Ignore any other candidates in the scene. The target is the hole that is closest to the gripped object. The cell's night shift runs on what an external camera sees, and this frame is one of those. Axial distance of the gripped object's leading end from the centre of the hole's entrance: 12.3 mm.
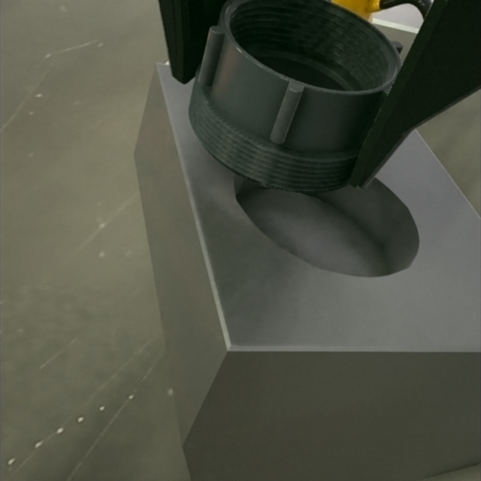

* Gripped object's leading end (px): [279, 131]
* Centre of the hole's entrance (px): [328, 204]
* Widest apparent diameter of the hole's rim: 201 px
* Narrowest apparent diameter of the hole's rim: 109 px
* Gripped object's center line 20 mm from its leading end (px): [299, 75]
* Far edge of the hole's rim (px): [344, 158]
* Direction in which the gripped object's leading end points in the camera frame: [-0.24, 0.66, 0.71]
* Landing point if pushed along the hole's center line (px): [266, 163]
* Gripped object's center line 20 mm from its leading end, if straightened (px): [303, 73]
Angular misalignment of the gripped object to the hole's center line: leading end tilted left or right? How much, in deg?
2 deg right
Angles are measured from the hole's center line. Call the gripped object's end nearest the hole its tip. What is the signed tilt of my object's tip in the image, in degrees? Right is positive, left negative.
2°
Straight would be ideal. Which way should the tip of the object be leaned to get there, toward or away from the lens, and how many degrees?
Toward the lens, 7°
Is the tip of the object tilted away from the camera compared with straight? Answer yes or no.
yes
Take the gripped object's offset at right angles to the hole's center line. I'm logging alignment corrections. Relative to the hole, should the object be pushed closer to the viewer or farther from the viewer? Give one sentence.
It should be pushed closer to the viewer.
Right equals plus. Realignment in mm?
22.9 mm
